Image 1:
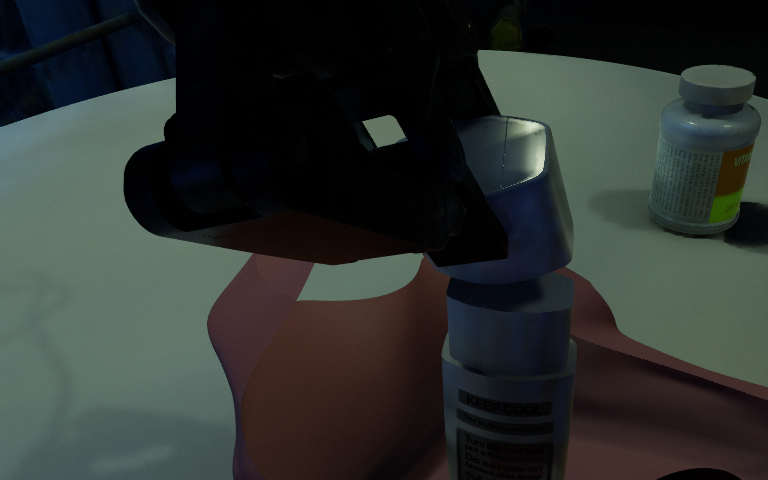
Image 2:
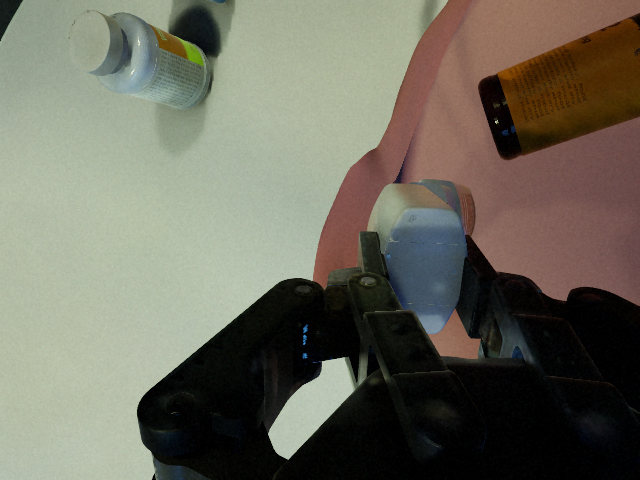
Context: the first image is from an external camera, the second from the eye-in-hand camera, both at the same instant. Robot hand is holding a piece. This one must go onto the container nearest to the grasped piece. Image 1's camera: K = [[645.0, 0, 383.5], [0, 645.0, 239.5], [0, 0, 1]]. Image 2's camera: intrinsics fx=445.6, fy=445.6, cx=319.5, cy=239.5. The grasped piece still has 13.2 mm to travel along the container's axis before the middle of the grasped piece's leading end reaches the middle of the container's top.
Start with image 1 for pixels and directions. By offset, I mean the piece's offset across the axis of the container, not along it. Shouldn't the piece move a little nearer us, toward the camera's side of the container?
Yes

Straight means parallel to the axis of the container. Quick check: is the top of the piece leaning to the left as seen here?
Yes.

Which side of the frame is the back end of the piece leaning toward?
Left

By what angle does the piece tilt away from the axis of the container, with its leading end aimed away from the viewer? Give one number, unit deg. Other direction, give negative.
24

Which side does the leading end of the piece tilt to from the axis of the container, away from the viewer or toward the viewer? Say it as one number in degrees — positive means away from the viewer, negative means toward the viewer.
24
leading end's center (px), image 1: [500, 243]
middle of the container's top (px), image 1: [509, 286]
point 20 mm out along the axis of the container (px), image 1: [511, 235]
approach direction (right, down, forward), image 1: [0.09, 0.84, 0.54]
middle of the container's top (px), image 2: [419, 227]
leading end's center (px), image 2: [400, 235]
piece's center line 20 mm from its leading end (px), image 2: [409, 251]
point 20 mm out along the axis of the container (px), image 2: [409, 229]
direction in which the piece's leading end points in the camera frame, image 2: [0.00, -0.31, 0.95]
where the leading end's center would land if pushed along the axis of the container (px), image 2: [407, 233]
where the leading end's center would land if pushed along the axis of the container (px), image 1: [500, 277]

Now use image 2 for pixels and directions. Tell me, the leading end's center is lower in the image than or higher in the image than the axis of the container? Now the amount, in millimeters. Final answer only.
3 mm lower
